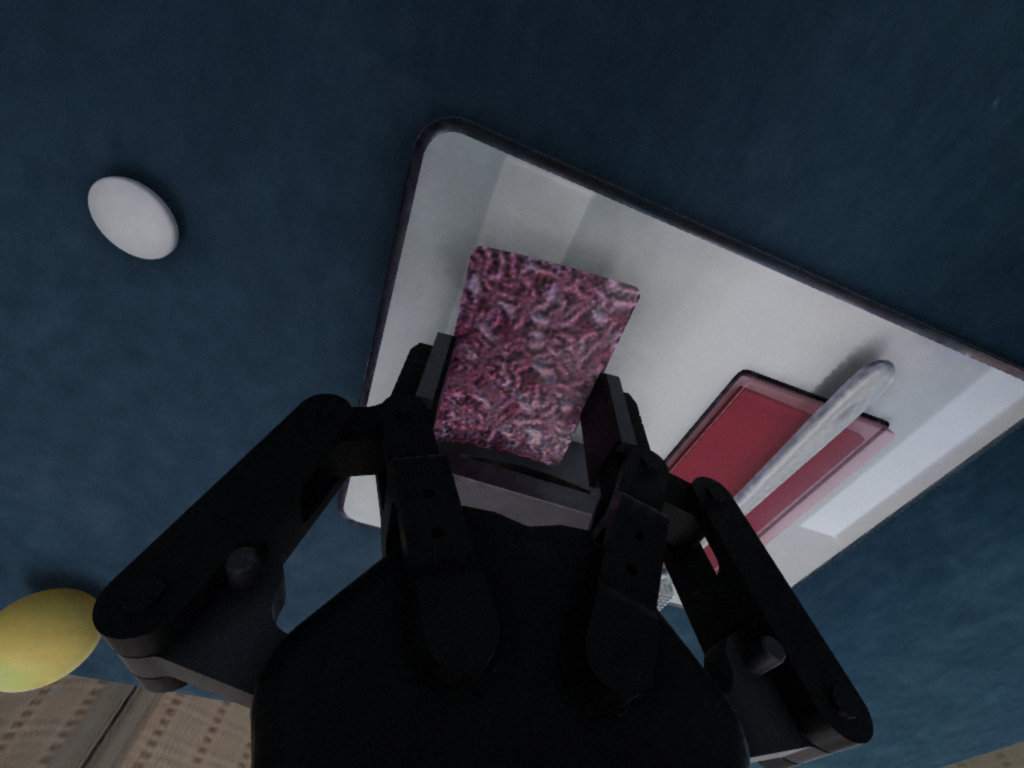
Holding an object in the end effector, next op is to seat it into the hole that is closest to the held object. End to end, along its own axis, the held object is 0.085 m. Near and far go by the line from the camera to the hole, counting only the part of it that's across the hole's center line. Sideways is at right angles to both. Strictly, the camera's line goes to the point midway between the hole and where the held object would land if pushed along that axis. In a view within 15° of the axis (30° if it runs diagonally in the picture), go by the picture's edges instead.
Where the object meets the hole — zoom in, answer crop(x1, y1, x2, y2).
crop(340, 230, 710, 600)
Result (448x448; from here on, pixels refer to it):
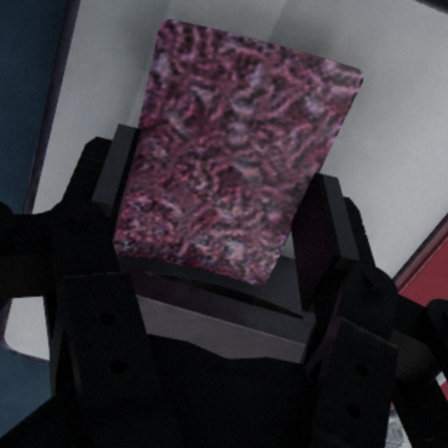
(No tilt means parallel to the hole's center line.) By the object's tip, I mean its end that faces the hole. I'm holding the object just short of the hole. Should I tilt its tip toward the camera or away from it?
Toward the camera.
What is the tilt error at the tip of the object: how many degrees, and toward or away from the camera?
4° away from the camera
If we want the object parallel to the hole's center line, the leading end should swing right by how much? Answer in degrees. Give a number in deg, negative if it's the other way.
-5
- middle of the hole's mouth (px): (230, 293)
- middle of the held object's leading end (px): (189, 268)
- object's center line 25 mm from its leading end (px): (207, 216)
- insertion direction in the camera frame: [-0.36, 0.77, 0.54]
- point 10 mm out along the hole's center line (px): (241, 274)
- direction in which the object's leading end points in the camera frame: [-0.26, 0.77, 0.58]
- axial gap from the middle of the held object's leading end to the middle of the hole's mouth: 3.3 mm
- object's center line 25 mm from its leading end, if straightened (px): (214, 216)
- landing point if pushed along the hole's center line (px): (185, 274)
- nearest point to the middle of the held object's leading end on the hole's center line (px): (234, 287)
